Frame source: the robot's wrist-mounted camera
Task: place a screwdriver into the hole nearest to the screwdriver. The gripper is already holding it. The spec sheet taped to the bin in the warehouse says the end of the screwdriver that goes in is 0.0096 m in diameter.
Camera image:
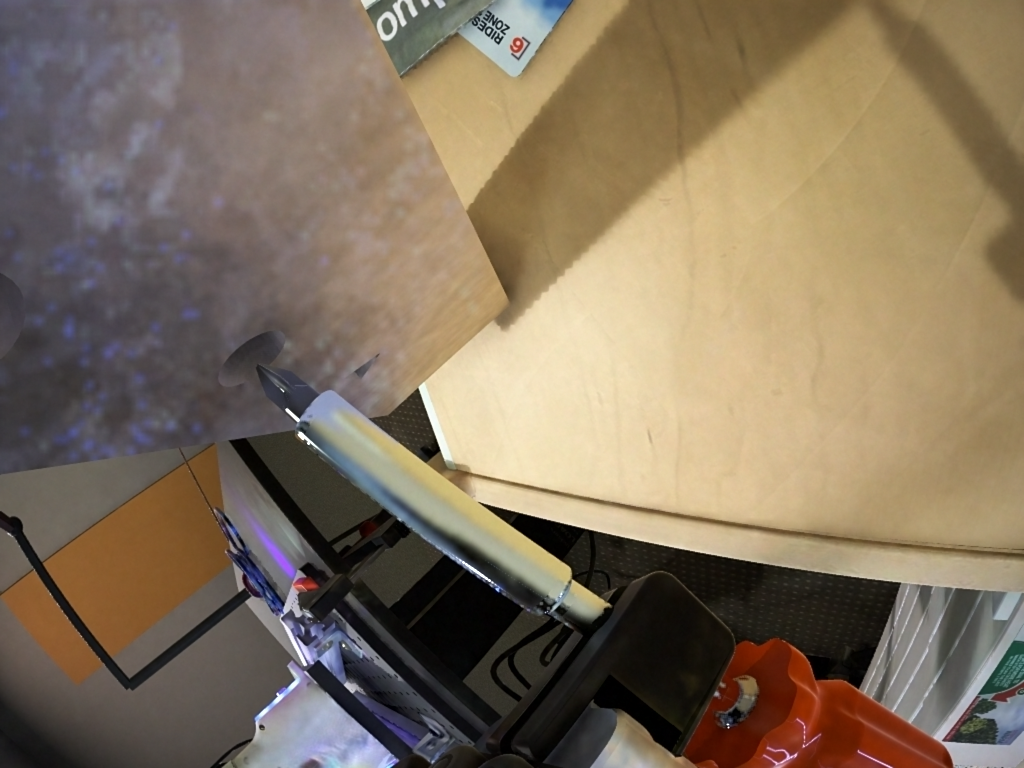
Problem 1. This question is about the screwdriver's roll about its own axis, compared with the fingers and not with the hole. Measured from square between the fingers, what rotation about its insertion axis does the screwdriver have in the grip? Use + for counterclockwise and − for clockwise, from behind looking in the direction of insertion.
-34°

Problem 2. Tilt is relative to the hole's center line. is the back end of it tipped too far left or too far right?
right

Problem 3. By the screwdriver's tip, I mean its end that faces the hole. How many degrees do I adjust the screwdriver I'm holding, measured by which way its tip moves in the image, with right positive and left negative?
12°
